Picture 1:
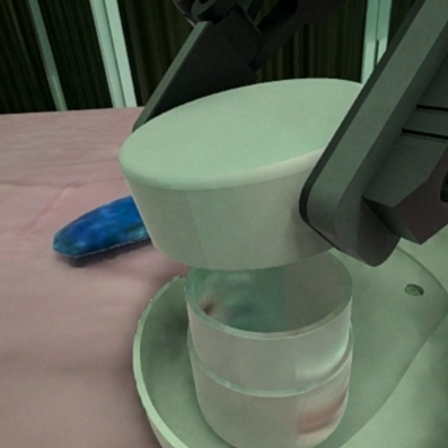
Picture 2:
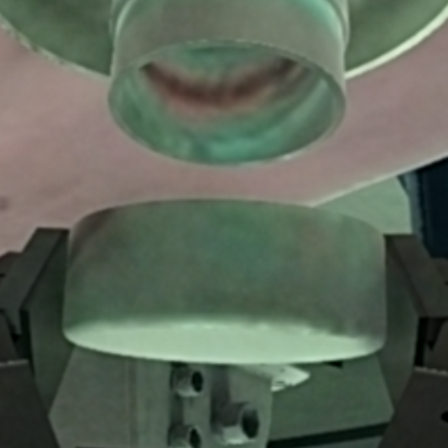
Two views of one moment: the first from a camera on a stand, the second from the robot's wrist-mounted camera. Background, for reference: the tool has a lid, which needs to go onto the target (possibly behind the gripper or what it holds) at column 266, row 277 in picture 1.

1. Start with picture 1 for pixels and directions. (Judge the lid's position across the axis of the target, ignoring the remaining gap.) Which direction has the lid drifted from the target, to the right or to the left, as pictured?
It has drifted to the left.

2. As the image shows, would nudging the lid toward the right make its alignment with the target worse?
No

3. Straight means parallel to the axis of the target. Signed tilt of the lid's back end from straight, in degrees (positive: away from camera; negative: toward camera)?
-5°

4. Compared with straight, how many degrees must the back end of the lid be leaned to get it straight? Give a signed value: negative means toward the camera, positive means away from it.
+5°

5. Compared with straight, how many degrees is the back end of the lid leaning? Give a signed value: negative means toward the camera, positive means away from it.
-5°

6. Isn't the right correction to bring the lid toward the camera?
No

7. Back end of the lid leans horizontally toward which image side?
Left

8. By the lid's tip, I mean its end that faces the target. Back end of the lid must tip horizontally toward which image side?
Right

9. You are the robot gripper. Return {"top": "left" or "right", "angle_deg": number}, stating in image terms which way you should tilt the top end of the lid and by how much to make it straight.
{"top": "right", "angle_deg": 7}
